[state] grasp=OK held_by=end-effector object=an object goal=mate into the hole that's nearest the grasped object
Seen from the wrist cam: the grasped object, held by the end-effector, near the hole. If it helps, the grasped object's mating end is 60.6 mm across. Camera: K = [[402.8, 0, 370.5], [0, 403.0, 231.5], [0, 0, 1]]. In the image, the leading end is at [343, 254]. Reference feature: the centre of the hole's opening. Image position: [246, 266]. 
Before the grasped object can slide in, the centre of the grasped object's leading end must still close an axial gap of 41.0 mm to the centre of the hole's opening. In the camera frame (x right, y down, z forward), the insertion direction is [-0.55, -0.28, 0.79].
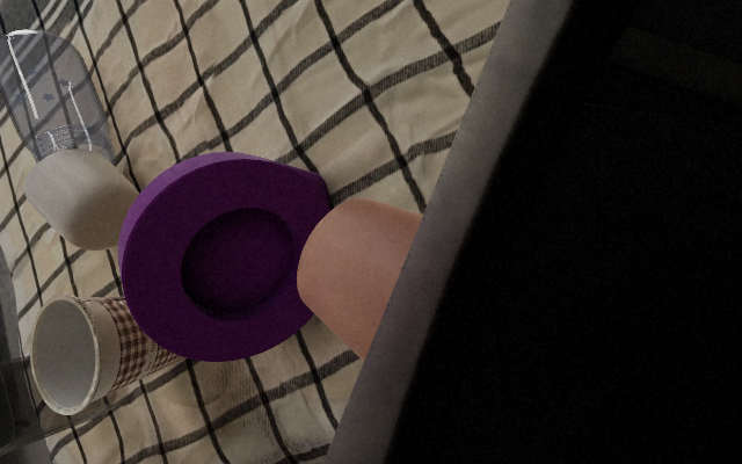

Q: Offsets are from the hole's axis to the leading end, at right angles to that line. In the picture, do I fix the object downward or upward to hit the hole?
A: Fix it downward in the picture.
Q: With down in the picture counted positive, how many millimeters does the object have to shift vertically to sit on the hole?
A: 13 mm
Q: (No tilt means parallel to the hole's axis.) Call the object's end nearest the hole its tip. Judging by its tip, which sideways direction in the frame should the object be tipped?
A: Right
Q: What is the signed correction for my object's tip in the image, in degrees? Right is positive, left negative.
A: 14°
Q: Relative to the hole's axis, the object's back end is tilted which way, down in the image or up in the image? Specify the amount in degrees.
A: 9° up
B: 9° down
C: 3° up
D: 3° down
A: B
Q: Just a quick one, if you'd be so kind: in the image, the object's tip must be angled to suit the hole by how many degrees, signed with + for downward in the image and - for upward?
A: +9°
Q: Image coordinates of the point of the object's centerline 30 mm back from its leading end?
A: [391, 282]
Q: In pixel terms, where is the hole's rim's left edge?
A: [181, 281]
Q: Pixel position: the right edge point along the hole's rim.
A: [301, 253]
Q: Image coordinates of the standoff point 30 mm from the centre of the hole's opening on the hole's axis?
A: [266, 288]
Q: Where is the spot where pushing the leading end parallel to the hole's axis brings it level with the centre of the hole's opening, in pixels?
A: [306, 230]
